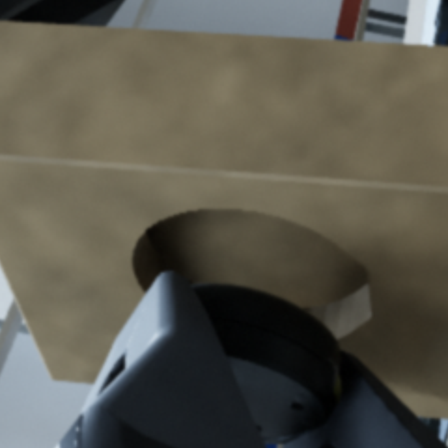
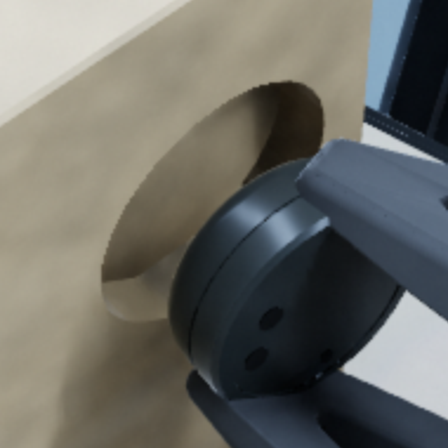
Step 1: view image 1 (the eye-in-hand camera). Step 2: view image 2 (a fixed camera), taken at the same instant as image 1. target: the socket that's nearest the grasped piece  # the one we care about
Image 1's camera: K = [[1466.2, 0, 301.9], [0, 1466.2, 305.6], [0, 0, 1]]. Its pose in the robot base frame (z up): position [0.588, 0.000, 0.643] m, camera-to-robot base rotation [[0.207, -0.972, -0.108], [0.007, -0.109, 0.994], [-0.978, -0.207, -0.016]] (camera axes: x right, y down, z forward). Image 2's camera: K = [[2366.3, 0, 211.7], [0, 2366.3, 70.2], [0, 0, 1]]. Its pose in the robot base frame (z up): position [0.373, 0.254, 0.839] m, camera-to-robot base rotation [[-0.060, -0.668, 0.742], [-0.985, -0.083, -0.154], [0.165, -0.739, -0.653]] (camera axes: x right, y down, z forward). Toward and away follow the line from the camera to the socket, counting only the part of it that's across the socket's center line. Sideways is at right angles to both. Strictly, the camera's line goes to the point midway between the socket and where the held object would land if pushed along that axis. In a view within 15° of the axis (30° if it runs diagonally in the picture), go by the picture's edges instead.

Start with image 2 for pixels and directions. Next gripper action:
Tilt the grasped piece's rear end 3.2° toward the top of the picture and 5.2° to the far side, pivoting on its leading end. Then push it straight in.
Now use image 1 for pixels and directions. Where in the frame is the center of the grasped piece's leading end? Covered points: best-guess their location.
(247, 319)
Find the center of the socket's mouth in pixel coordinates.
(253, 283)
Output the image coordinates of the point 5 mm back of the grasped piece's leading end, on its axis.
(239, 351)
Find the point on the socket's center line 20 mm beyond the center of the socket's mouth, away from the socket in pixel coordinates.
(226, 403)
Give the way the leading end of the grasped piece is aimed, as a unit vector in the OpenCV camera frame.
[0.21, -0.87, 0.45]
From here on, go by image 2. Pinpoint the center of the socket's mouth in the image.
(215, 205)
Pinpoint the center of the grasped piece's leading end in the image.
(252, 239)
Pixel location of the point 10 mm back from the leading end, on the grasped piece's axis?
(306, 294)
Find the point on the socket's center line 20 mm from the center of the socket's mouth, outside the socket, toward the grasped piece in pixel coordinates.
(334, 311)
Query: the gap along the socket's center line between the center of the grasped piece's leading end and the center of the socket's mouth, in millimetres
6.3 mm
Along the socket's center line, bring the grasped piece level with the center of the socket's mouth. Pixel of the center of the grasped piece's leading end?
(216, 207)
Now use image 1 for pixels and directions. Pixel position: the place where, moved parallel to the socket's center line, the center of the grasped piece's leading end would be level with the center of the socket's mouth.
(256, 283)
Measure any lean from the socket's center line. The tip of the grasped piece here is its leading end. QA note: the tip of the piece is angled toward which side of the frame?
Right
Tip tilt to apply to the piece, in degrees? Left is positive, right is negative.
+1.8°
